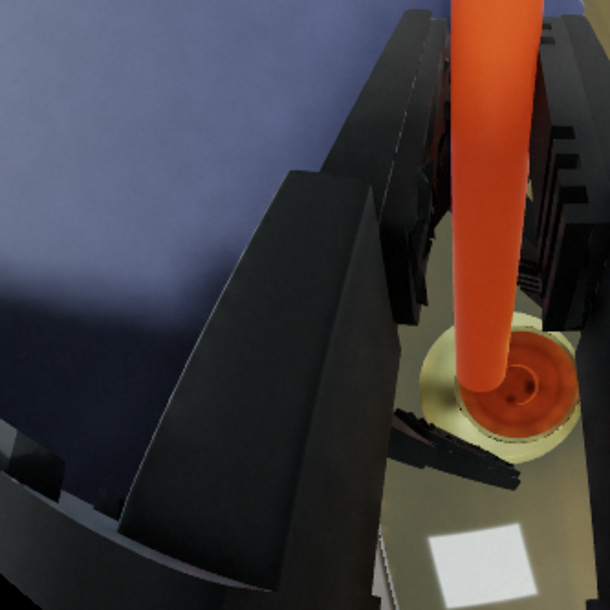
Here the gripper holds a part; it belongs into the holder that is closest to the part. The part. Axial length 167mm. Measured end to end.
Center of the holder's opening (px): [518, 384]
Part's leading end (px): [480, 373]
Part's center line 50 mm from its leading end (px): [486, 239]
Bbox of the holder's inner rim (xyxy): [462, 332, 574, 436]
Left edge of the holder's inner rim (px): [462, 384]
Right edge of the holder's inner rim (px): [574, 381]
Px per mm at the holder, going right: 3.7
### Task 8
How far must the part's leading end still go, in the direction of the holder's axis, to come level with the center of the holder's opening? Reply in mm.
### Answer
Can't tell exactly from nearly end-on: roughly 17 to 33 mm. A look from the side would settle it.
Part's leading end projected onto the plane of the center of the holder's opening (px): [478, 376]
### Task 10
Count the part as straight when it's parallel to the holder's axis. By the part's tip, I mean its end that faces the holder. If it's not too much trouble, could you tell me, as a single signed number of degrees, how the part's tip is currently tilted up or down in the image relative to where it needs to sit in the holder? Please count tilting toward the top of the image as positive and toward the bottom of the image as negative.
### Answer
-24.1°
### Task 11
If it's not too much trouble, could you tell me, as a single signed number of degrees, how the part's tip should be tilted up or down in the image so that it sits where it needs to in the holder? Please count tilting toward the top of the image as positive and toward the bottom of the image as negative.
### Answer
+24.1°
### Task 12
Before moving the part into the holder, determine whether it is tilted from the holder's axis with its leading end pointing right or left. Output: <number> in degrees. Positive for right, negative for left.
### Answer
0.3
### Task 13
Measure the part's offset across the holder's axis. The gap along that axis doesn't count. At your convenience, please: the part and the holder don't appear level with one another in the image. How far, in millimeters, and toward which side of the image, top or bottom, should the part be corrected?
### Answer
Toward the bottom, 2.5 mm
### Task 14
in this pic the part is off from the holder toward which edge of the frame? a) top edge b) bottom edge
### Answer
a
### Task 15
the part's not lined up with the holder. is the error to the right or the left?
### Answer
to the left
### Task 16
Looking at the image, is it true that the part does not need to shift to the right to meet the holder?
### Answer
No
